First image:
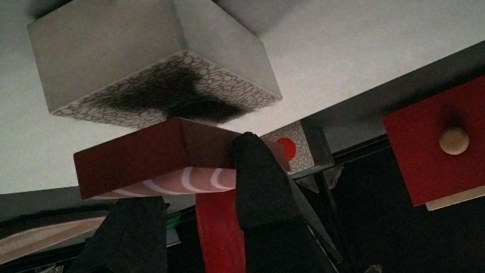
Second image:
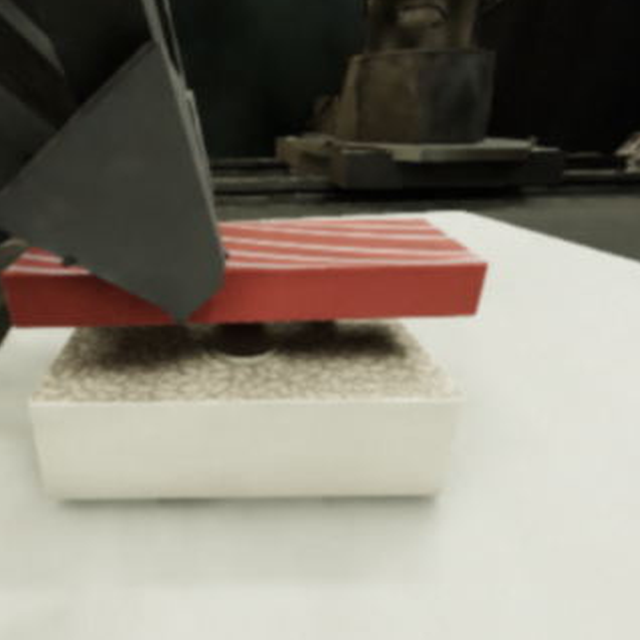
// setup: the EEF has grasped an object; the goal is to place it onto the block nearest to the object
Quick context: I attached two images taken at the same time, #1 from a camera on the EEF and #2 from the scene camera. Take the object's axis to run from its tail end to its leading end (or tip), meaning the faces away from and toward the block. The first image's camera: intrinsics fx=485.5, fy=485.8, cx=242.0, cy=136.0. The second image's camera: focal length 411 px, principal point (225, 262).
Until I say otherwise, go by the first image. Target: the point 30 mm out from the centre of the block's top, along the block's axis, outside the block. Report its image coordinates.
(227, 220)
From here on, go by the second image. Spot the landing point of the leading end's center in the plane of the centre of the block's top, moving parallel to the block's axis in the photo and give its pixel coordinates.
(242, 337)
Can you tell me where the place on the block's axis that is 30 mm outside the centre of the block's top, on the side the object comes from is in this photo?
(244, 184)
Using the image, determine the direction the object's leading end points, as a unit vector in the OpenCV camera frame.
[0.02, 0.92, 0.39]
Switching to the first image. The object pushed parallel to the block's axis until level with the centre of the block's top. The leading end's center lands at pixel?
(191, 111)
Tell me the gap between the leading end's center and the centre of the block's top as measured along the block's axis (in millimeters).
10.3 mm
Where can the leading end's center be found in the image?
(203, 147)
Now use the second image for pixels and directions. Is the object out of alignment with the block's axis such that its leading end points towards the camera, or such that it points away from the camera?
Away
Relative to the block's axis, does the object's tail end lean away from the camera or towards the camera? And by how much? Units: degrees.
Towards, 4°
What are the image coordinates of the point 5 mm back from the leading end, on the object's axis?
(243, 265)
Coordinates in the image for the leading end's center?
(243, 289)
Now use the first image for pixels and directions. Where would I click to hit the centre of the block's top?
(192, 111)
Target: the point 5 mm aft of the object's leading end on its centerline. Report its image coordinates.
(208, 165)
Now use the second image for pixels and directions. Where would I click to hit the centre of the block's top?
(242, 337)
